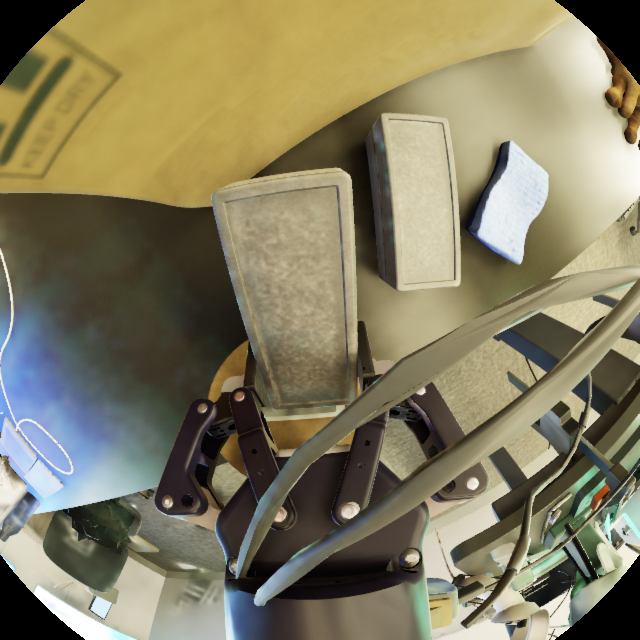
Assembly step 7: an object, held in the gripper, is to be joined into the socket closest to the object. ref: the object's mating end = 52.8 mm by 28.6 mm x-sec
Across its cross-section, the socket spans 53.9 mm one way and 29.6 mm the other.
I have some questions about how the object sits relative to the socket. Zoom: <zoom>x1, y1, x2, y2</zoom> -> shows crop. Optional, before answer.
<zoom>130, 170, 490, 530</zoom>
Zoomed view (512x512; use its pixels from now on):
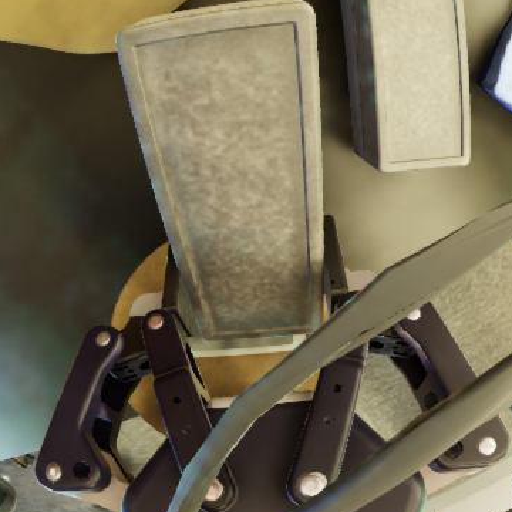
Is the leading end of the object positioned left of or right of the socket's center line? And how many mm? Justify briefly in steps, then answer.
Leading end at (262, 314), socket at (233, 319)
Gap along the axis ≈ 5.2 mm
Pushed straight in, it lands at (263, 319)
Its miss has a component of 29.1 px right
Scale that way ≈ 2.14 px/mm
Offset = 29.1 / 2.14 = 13.6 mm
Answer: Right, 13.6 mm
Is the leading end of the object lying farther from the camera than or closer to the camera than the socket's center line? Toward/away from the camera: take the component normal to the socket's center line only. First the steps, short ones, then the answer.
Leading end at (262, 314), socket at (233, 319)
Gap along the axis ≈ 5.2 mm
Pushed straight in, it lands at (263, 319)
Its miss has a component of 7.1 px closer to the camera
Scale that way ≈ 1.91 px/mm
Offset = 7.1 / 1.91 = 3.7 mm
Answer: Closer
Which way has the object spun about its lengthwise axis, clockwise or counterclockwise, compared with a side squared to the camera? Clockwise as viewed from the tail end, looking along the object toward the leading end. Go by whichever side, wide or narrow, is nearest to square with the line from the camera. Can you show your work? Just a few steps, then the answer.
Across its leading end, its midline runs from (207, 318) to (318, 309)
Square to the camera, that would run from (206, 323) to (317, 304)
So it's rolled about 6° clockwise
Answer: Clockwise
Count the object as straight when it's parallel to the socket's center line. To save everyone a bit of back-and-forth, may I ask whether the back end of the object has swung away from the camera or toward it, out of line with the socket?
Away
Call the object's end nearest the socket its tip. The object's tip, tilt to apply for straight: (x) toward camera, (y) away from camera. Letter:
y
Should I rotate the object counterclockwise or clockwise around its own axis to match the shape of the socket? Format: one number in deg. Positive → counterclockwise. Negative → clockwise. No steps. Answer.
1
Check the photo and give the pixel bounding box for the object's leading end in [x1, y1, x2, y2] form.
[204, 287, 322, 343]
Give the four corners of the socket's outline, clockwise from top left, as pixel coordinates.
(179, 296), (287, 287), (293, 343), (176, 352)
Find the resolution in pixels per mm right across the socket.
2.1
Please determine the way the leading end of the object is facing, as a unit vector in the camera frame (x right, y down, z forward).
[0.10, 0.81, 0.57]
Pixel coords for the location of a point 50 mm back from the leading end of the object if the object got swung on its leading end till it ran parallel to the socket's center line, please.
(250, 251)
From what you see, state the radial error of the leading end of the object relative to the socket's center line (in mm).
14.1 mm
